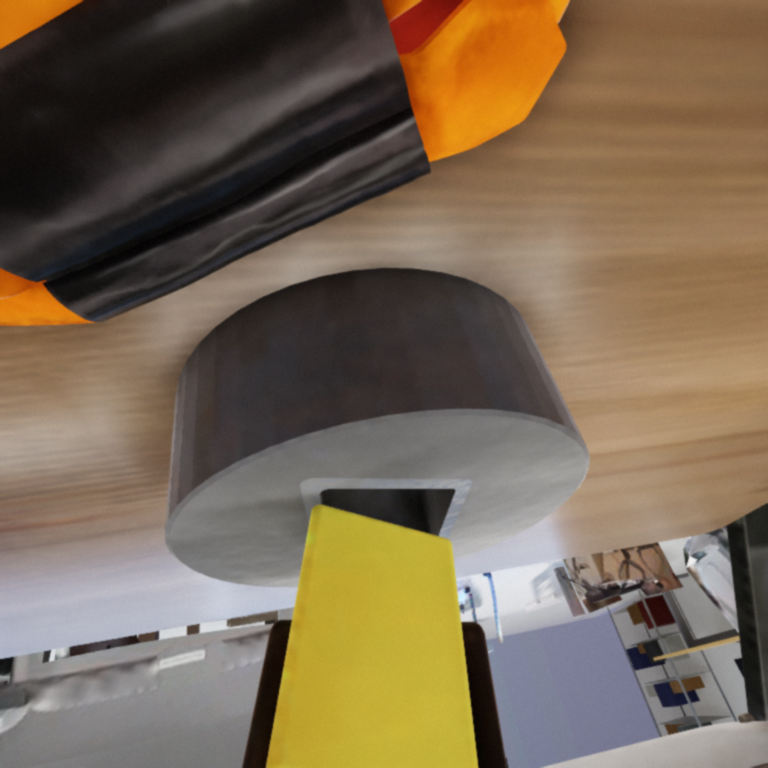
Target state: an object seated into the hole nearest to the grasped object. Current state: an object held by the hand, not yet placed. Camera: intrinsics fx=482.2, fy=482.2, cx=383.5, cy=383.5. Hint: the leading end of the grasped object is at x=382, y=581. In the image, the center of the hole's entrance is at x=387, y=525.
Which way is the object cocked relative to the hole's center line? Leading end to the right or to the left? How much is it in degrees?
right, 10°
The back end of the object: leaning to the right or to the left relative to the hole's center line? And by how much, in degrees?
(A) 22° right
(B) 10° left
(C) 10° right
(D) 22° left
B
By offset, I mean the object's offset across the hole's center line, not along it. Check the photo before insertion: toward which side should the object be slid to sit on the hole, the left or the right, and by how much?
The right, 3.2 mm
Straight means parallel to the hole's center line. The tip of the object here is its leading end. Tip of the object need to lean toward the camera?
Yes
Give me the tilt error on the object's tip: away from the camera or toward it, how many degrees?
Away from the camera, 20°
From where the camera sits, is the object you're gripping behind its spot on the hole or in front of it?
In front
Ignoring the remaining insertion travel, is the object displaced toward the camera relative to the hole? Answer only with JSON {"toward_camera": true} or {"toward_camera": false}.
{"toward_camera": true}
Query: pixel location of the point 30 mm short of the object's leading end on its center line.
x=379, y=751
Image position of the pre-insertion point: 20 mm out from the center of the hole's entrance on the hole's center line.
x=405, y=618
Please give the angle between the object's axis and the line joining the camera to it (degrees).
57°
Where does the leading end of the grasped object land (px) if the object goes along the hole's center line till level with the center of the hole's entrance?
x=372, y=524
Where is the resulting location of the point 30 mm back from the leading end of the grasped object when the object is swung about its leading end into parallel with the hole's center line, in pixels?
x=413, y=758
